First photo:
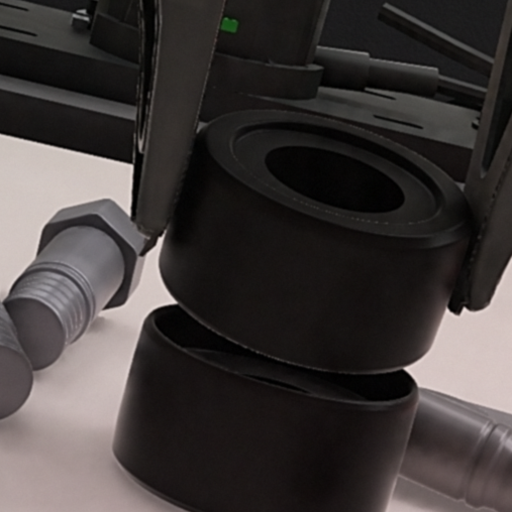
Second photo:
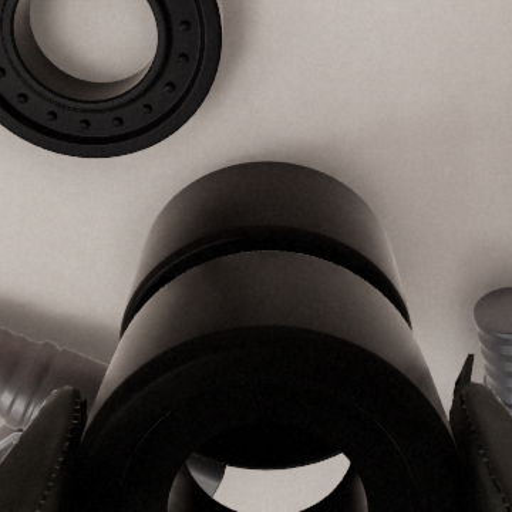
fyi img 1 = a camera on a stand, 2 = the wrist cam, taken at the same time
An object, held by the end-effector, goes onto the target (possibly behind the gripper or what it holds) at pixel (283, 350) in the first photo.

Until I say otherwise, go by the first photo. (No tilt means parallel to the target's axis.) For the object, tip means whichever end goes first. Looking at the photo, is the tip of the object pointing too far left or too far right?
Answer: It's pointing too far left.
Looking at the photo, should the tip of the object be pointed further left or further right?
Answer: It should be pointed further right.
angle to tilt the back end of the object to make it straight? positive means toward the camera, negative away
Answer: -11°
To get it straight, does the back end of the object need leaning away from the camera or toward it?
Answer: Away from the camera
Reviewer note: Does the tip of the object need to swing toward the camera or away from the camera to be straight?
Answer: The tip needs to swing 11° toward the camera.
